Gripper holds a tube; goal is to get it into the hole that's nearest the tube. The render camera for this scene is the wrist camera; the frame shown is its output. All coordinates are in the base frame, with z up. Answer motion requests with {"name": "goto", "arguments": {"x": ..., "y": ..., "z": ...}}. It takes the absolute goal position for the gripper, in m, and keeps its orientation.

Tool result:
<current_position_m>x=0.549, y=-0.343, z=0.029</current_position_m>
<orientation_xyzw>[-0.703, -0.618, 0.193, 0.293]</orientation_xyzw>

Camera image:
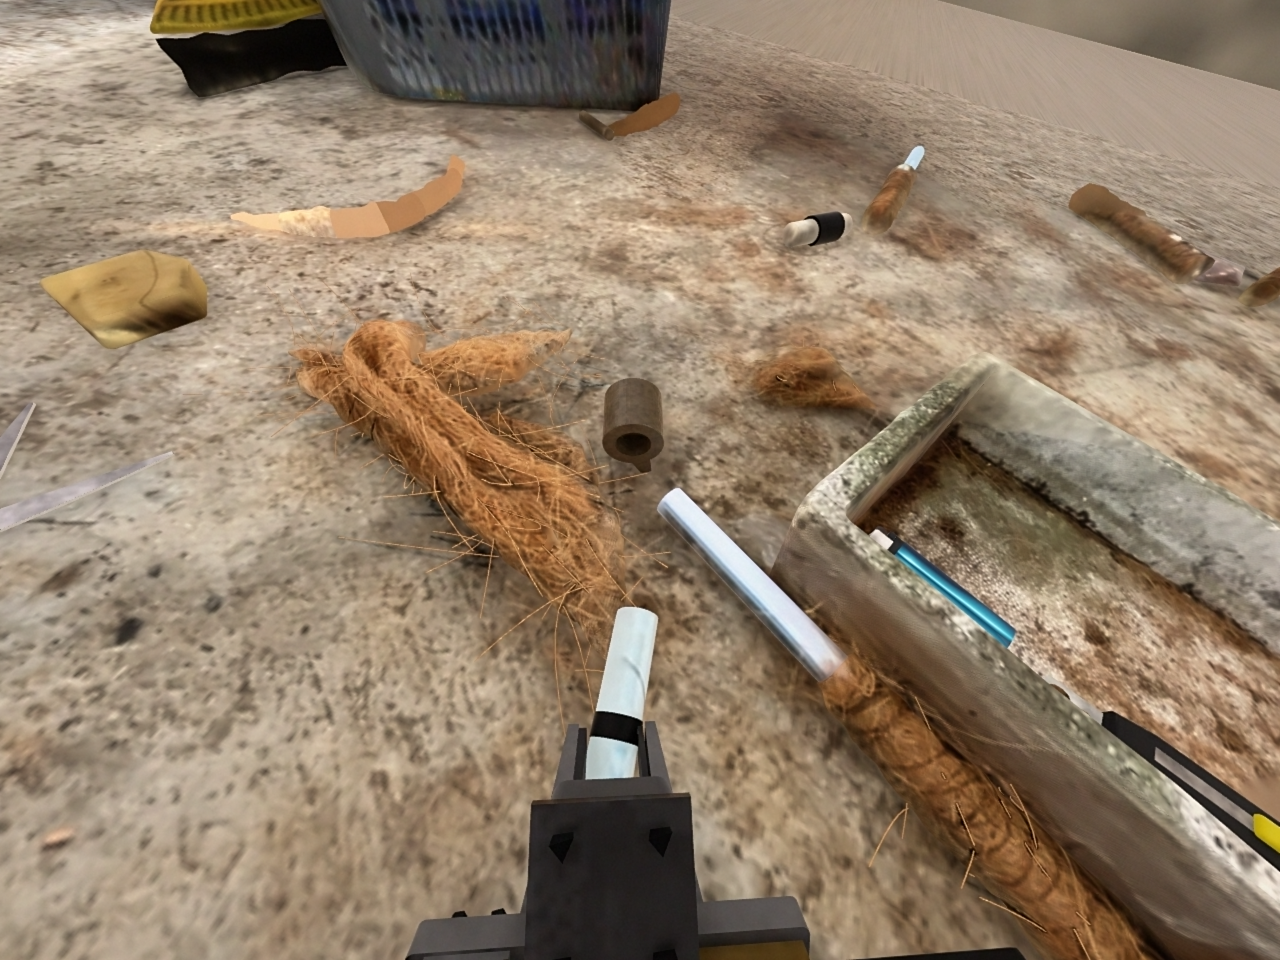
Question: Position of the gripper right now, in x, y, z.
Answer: x=0.549, y=-0.343, z=0.029
